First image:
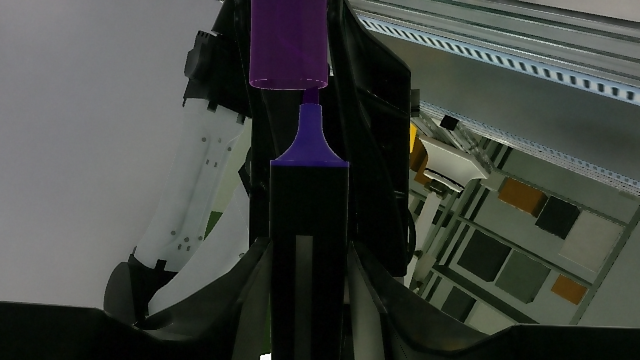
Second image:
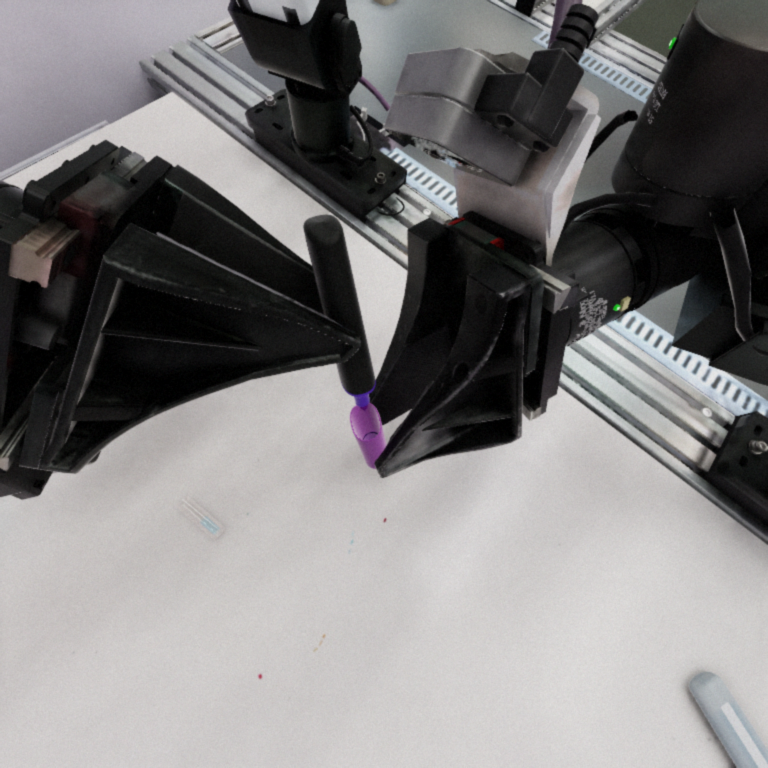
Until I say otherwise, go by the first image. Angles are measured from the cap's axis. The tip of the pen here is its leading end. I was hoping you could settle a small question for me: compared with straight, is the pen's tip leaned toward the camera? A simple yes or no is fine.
Yes
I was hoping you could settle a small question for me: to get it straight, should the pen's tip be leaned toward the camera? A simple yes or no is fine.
No
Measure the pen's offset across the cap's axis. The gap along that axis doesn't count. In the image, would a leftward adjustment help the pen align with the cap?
Yes
